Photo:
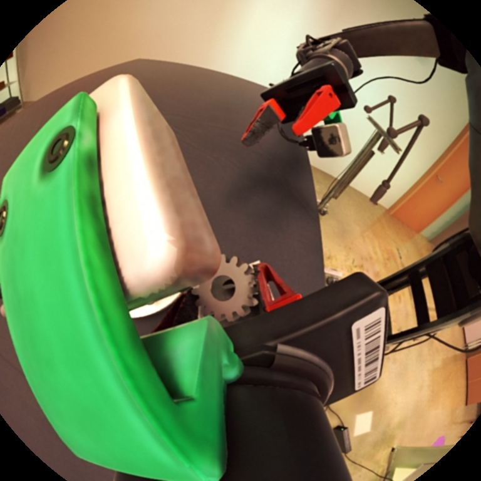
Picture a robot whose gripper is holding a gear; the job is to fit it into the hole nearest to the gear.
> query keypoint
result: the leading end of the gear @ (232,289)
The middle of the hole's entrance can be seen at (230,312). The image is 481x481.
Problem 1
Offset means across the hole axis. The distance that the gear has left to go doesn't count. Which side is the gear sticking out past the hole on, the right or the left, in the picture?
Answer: right

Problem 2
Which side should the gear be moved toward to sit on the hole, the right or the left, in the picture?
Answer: left

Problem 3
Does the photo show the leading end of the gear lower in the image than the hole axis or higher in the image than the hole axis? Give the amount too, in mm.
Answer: higher, 16.9 mm

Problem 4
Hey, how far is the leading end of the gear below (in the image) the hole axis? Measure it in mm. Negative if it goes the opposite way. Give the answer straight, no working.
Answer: -16.9

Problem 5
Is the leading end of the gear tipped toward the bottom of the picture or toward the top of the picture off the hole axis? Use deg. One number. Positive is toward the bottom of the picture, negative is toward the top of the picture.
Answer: -6.5

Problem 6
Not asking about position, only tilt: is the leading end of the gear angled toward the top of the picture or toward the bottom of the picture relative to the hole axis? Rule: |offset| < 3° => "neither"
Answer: up
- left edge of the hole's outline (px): (203,312)
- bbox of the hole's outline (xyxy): [203, 284, 259, 341]
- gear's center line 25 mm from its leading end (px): (222,288)
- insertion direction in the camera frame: [0.20, 0.36, 0.91]

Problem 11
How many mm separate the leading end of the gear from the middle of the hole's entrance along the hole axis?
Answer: Hard to tell from nearly end-on: about 0 to 15 mm. A look from the side would settle it.
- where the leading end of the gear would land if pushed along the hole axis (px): (234,290)
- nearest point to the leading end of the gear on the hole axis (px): (228,312)
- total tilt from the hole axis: 6.6°
